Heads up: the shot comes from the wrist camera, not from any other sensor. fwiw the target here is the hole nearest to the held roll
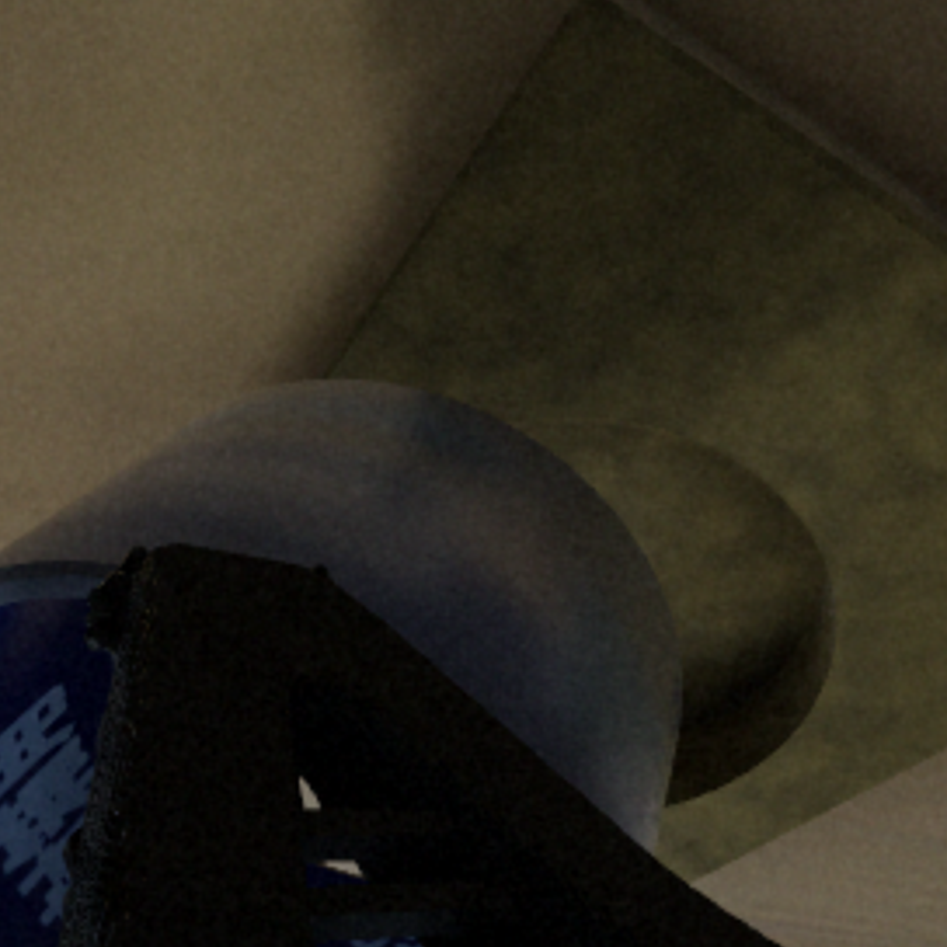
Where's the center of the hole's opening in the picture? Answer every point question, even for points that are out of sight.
x=551, y=640
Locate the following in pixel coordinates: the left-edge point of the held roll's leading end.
x=98, y=580
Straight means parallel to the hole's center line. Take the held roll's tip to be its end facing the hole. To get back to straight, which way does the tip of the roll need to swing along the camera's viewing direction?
Toward the camera
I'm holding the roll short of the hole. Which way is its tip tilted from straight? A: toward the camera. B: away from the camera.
B
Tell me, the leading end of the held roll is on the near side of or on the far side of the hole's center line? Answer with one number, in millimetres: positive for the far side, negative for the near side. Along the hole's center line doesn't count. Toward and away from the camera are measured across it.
-17.6
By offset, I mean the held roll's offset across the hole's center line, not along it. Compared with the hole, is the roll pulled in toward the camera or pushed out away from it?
Pulled in
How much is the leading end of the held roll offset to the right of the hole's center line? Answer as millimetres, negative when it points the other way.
-27.8
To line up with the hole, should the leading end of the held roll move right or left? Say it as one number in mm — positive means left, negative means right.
-27.8
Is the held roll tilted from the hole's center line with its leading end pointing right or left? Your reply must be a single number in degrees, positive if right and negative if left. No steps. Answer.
5
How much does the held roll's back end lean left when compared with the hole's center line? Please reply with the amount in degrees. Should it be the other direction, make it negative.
5
